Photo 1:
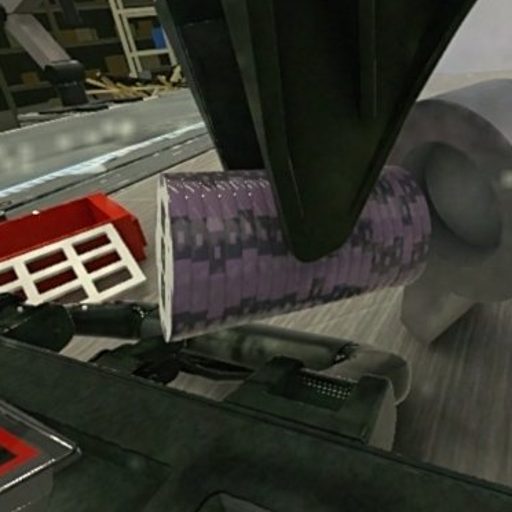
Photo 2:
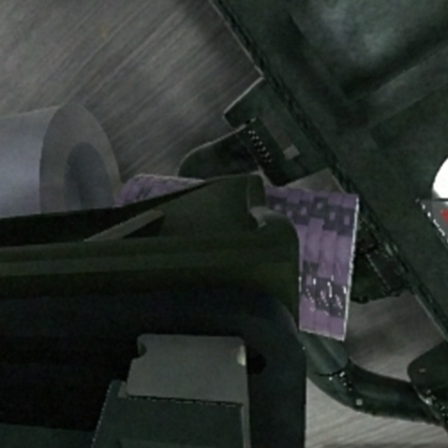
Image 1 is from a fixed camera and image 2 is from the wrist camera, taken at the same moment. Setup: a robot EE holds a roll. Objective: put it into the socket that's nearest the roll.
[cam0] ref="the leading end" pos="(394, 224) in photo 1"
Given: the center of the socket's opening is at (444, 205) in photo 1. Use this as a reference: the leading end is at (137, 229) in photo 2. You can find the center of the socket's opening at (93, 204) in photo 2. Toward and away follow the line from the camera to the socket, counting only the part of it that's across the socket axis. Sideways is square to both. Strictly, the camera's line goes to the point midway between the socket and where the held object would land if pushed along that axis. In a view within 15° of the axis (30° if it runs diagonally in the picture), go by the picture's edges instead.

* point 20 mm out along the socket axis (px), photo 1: (401, 230)
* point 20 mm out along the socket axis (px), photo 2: (149, 197)
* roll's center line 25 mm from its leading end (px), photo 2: (205, 240)
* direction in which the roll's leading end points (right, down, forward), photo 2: [-0.86, -0.08, 0.50]
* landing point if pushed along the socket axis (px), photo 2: (105, 232)
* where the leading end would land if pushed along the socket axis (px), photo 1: (418, 211)
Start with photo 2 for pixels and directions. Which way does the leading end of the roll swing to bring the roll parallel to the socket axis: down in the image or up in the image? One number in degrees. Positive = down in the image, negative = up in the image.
13
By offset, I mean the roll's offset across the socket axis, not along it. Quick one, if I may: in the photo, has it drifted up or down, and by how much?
Down, 10.3 mm
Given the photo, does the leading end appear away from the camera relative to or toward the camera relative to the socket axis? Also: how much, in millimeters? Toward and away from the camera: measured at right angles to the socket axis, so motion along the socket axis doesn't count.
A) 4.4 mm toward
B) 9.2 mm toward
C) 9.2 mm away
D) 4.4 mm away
C
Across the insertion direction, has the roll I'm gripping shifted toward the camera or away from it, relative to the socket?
It has shifted away from the camera.
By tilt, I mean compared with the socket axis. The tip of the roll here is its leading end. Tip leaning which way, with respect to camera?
Away from the camera.
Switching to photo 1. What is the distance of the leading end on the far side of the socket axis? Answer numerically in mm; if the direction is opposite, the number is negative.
13.6
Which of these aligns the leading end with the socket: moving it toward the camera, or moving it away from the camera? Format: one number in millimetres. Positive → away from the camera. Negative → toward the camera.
-13.6
